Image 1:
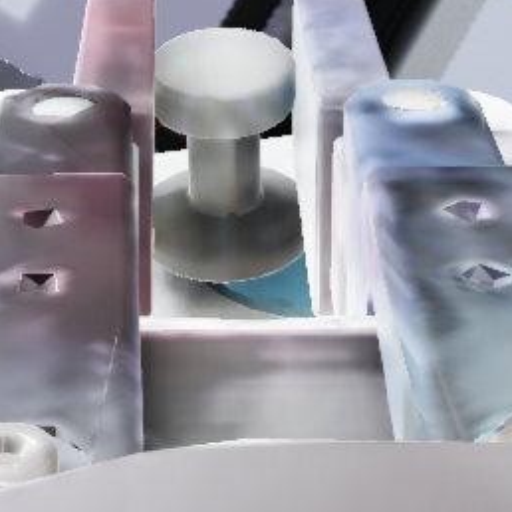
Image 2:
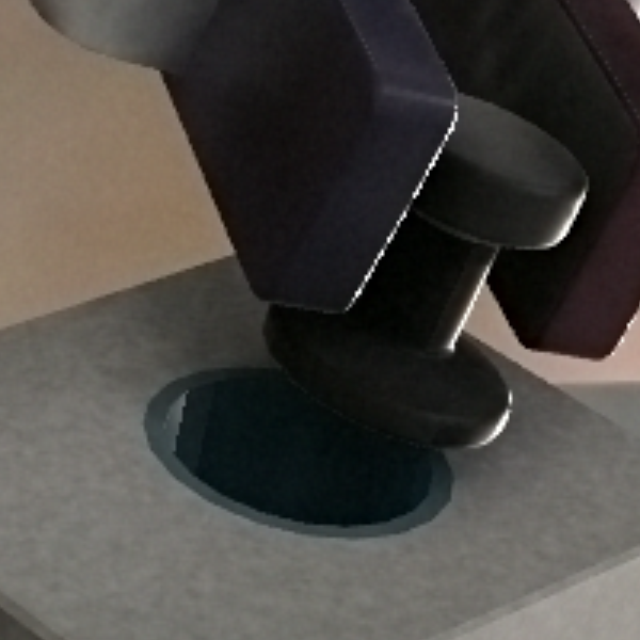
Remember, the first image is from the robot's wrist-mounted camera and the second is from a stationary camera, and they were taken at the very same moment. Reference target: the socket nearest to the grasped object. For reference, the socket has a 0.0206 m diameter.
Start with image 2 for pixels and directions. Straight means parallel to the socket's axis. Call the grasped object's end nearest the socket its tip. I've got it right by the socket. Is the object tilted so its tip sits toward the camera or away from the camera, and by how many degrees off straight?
Tip toward the camera, 6°
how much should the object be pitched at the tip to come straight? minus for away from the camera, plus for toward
-6°
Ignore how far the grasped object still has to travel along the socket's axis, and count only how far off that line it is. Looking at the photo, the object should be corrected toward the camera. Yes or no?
Yes
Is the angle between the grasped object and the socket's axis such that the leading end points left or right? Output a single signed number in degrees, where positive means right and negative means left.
-10
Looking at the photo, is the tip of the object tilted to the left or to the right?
To the left.
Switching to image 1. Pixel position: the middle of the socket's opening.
(280, 251)
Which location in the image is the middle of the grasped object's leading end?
(226, 232)
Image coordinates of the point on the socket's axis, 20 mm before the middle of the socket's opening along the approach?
(314, 103)
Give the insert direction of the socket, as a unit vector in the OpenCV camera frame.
[-0.19, 0.91, 0.38]
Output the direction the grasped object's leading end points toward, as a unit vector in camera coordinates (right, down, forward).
[0.01, 0.92, 0.39]
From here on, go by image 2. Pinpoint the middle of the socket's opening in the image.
(298, 449)
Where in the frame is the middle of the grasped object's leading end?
(377, 381)
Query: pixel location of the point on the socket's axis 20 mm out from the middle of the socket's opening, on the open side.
(352, 221)
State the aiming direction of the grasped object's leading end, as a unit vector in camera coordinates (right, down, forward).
[-0.33, 0.87, 0.36]
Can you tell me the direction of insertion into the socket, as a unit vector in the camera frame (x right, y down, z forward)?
[-0.14, 0.90, 0.42]
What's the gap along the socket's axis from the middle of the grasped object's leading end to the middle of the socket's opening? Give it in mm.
4.0 mm
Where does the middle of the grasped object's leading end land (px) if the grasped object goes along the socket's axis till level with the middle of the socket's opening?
(366, 424)
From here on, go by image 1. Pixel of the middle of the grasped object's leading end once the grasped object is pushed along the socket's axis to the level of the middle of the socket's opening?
(220, 261)
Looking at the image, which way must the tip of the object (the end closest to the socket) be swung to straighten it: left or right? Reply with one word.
left
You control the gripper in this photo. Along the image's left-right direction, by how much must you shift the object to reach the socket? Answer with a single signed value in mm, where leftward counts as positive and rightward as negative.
-6.4 mm
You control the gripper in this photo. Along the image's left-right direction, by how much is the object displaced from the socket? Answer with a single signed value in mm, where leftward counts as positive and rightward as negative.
+6.4 mm
